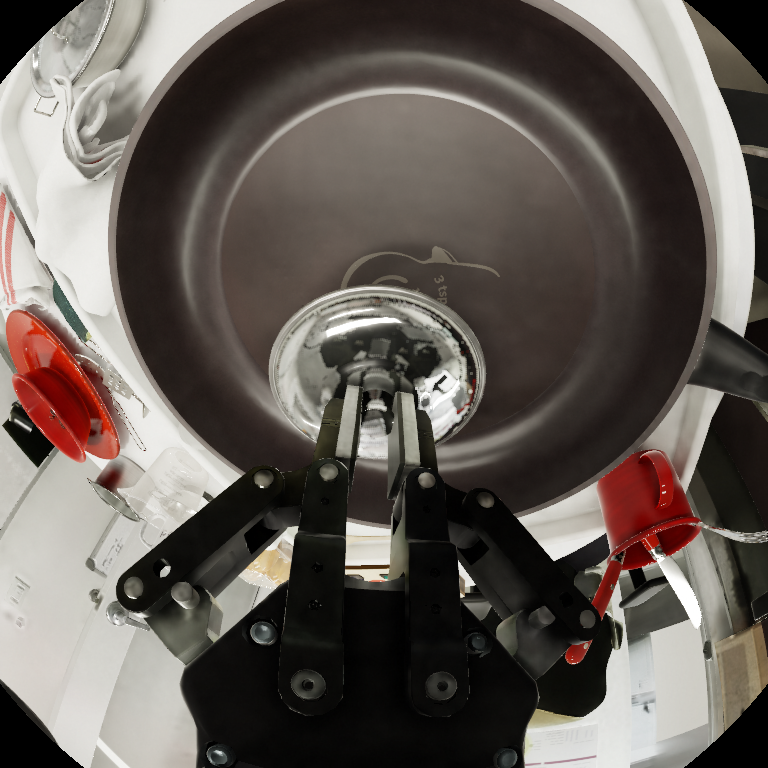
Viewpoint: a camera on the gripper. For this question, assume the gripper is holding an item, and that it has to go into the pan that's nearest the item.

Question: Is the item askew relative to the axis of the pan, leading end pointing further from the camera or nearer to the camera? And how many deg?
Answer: 2° further

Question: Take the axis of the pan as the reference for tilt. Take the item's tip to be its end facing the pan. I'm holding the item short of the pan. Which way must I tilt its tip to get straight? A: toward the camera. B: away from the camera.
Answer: A

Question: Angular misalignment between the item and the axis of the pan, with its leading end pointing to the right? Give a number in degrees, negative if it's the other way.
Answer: -7

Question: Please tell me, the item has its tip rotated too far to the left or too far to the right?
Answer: Too far to the left.

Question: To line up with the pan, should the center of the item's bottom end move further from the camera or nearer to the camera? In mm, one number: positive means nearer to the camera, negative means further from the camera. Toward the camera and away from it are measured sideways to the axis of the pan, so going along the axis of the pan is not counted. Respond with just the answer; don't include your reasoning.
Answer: +14.0

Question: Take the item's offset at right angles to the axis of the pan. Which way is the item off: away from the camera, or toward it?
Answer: away
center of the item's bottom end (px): [376, 386]
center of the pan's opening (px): [387, 352]
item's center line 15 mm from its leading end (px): [375, 410]
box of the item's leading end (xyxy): [269, 283, 484, 456]
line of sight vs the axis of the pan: 34°
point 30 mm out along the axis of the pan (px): [375, 398]
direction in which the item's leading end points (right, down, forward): [0.02, -0.62, 0.78]
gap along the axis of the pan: 6.8 mm
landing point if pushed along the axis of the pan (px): [379, 377]
